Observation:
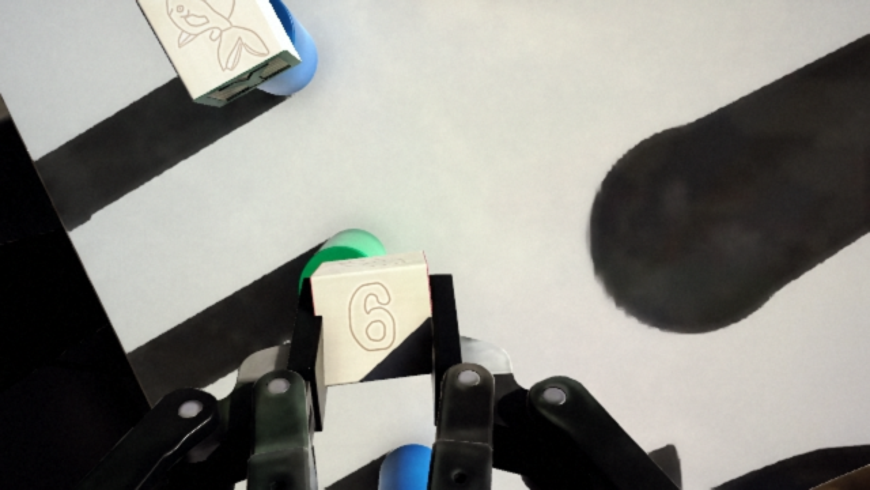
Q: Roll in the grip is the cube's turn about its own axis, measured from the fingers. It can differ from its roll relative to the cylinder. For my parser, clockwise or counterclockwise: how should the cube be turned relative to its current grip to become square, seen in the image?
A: clockwise
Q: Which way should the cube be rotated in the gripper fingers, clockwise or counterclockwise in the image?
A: Clockwise
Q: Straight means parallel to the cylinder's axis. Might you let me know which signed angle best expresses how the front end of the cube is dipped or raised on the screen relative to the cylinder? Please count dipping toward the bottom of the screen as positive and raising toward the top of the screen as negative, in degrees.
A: +2°
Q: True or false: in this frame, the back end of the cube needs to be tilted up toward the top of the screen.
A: False
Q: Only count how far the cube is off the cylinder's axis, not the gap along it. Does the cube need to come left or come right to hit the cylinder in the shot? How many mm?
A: Left, 13.6 mm
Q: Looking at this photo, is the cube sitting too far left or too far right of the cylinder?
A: It's sitting too far right.
